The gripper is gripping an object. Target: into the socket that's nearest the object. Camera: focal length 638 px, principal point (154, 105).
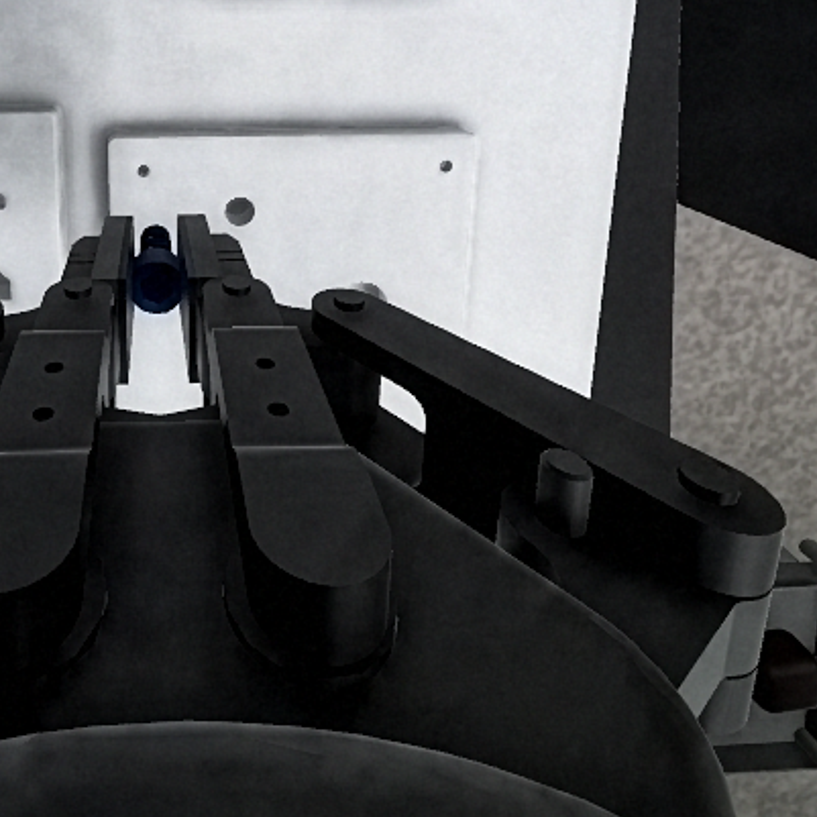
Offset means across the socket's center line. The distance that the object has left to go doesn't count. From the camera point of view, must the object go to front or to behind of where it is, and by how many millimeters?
To behind, 6.3 mm
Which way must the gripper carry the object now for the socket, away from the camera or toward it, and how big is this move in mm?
Away from the camera, 6.3 mm.
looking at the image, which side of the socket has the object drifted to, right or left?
left
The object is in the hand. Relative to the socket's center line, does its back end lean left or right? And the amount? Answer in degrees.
Right, 1°
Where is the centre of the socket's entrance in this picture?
(239, 211)
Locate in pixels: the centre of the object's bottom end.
(155, 239)
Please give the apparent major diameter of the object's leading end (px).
31 px
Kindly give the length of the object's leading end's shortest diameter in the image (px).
29 px
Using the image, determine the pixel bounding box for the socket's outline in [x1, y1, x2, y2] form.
[225, 197, 254, 225]
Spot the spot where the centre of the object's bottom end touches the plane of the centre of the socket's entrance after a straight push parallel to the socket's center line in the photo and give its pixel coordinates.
(155, 206)
